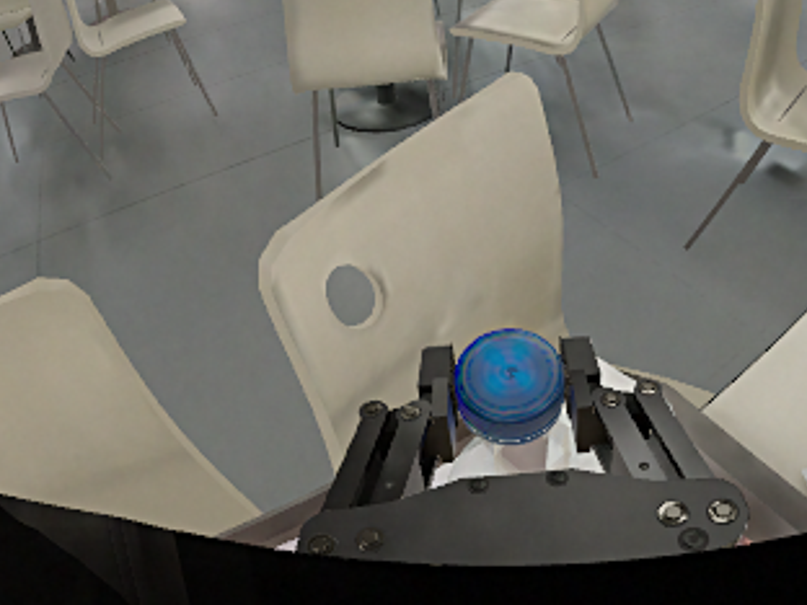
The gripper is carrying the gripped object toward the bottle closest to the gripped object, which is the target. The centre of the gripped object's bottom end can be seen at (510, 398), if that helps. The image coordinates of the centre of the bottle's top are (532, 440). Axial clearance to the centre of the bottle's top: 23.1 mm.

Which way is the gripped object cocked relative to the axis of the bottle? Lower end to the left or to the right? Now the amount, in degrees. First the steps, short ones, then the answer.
Lower end at (510, 398)
10 mm back along its center line: (509, 383)
If it were straight, that would be at (509, 379)
The difference has a component of 0.0 px to the left
At about 3.53 px/mm, that's 0.0 / 3.53 = 0.0 mm
Its top leans asin(0.0 / 10) = 0° that way
=> 0°
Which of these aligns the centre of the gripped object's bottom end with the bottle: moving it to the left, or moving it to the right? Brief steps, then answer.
Lower end at (510, 398), bottle at (532, 440)
Gap along the axis ≈ 23.1 mm
Pushed straight on, it lands at (511, 437)
Its miss has a component of 20.5 px to the left
Scale that way ≈ 3.1 px/mm
Offset = 20.5 / 3.1 = 6.6 mm
=> Right
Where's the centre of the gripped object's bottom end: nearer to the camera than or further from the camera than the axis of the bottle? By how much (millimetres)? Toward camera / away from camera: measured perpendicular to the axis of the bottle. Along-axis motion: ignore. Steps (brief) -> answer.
Lower end at (510, 398), bottle at (532, 440)
Gap along the axis ≈ 23.1 mm
Pushed straight on, it lands at (511, 437)
Its miss has a component of 3.8 px further from the camera
Scale that way ≈ 2.57 px/mm
Offset = 3.8 / 2.57 = 1.5 mm
=> Further, 1.5 mm
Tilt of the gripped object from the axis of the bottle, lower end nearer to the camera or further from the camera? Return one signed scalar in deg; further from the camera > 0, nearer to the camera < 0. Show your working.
If it were straight, the gripped object would be seen about 34° from end-on
It's seen about 26° from end-on
Its top leans 34 - 26 = 8° nearer to the camera, so its lower end points further from the camera
=> +8
